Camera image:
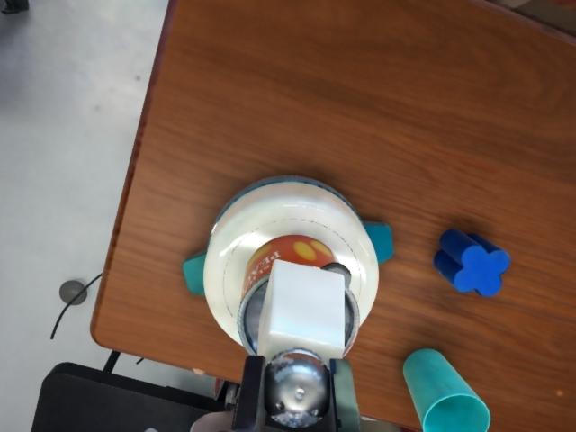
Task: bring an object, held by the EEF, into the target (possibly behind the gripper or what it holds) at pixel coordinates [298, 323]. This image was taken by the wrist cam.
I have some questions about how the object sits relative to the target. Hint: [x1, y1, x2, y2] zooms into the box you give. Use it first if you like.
[130, 112, 450, 432]
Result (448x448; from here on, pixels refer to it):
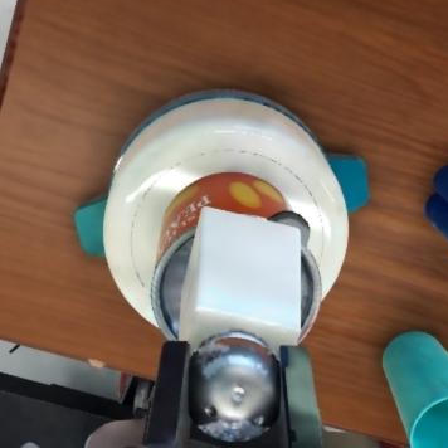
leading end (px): [239, 259]
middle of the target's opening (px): [236, 295]
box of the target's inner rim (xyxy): [160, 224, 312, 362]
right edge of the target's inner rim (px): [312, 285]
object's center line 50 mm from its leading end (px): [236, 342]
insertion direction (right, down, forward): [-0.04, -0.26, 0.96]
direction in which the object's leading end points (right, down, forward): [0.05, -0.27, 0.96]
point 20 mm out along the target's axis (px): [240, 325]
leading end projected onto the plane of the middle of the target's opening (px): [238, 251]

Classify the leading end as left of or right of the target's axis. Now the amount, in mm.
right, 2.9 mm

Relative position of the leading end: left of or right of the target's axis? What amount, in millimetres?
right, 2.9 mm

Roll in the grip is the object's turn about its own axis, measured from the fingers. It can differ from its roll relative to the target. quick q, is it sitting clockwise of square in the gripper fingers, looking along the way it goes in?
yes

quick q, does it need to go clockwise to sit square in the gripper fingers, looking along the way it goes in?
no

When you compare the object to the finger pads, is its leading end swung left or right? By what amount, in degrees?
right, 1°

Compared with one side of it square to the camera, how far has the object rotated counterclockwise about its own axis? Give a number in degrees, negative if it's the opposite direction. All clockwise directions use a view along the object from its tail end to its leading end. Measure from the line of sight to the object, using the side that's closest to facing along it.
-11

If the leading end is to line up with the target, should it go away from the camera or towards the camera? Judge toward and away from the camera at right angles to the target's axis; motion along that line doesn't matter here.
away

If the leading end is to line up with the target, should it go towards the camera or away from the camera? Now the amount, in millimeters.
away, 18.1 mm
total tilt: 5°
